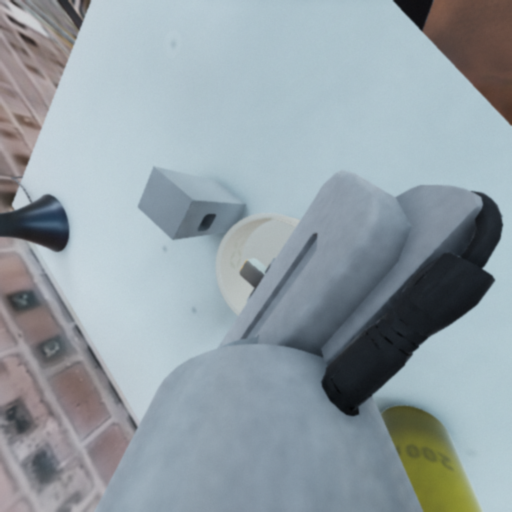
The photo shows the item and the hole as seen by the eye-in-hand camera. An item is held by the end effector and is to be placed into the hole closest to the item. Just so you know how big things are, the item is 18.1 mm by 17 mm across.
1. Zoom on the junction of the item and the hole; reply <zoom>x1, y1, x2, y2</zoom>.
<zoom>180, 200, 280, 300</zoom>
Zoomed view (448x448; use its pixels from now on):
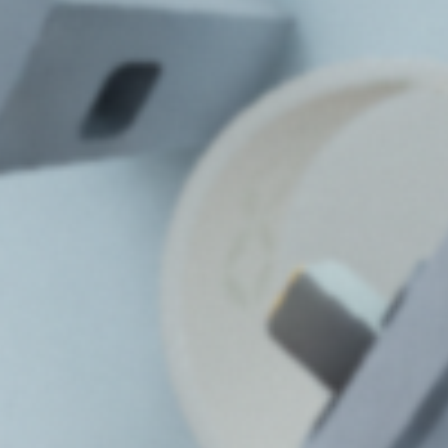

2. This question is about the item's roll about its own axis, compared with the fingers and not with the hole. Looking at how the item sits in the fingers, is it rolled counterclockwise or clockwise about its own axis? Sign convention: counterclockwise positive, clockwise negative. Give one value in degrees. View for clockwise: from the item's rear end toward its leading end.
0

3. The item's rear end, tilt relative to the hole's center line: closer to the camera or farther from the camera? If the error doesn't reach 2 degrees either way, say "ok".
closer

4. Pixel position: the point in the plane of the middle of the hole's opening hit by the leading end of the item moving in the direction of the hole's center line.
(123, 140)

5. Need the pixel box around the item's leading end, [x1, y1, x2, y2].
[256, 255, 332, 327]

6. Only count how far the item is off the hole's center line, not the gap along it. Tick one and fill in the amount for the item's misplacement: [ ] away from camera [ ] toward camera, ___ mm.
Away from camera, 13 mm

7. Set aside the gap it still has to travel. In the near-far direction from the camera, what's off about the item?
It's too far from the camera.

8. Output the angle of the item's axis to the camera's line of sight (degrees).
70 degrees

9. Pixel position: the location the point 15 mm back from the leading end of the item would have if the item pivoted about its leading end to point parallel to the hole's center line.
(349, 338)

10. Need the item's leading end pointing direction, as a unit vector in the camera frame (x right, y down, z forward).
[-0.73, -0.60, 0.34]

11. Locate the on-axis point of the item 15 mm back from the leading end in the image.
(348, 336)

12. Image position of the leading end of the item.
(295, 290)

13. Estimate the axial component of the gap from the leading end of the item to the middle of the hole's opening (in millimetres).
51 mm

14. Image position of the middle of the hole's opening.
(120, 101)
